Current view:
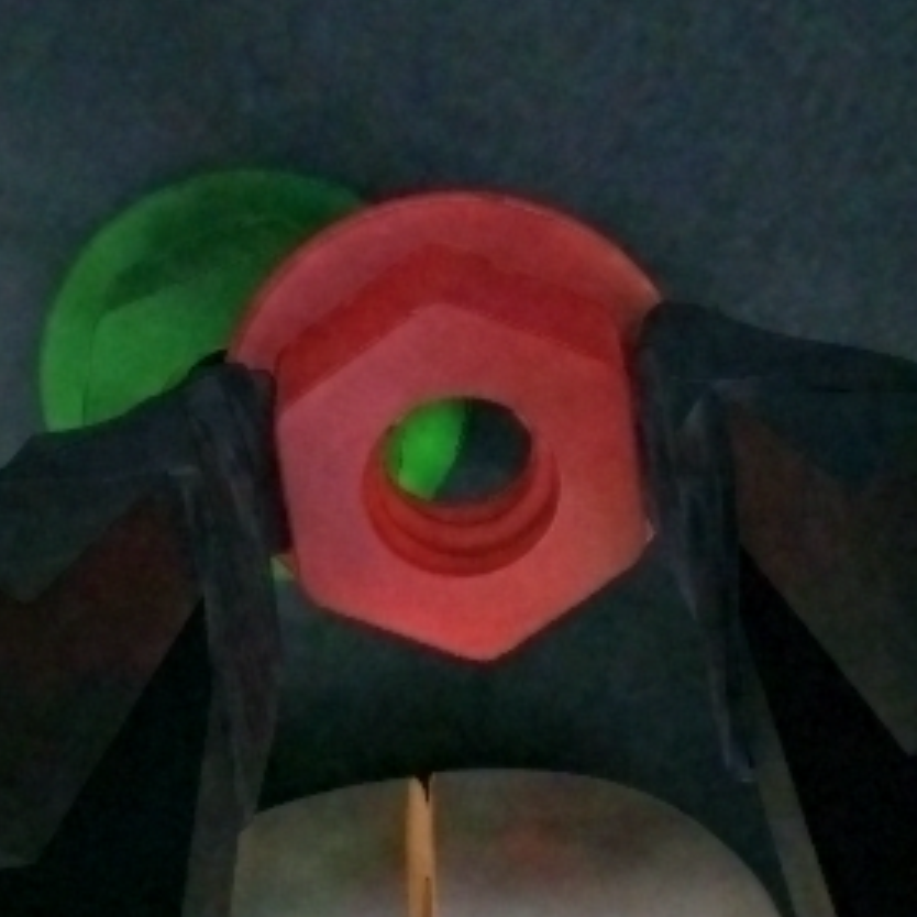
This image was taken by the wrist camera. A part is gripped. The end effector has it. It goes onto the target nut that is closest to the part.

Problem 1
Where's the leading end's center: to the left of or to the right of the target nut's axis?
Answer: Right

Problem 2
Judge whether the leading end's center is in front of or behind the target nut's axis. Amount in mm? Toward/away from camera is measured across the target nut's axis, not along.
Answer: 4 mm in front

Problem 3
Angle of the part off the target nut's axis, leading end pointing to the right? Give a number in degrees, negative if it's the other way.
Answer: -2

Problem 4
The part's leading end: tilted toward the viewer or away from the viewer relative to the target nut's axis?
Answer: Toward
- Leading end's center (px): x=455, y=412
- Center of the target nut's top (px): x=242, y=427
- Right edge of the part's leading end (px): x=688, y=437
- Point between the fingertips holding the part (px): x=457, y=418
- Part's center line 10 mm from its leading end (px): x=460, y=469
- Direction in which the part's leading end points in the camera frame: [-0.01, -0.32, 0.95]
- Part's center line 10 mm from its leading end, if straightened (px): x=457, y=459
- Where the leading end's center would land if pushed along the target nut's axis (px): x=455, y=406
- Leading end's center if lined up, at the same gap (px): x=240, y=434
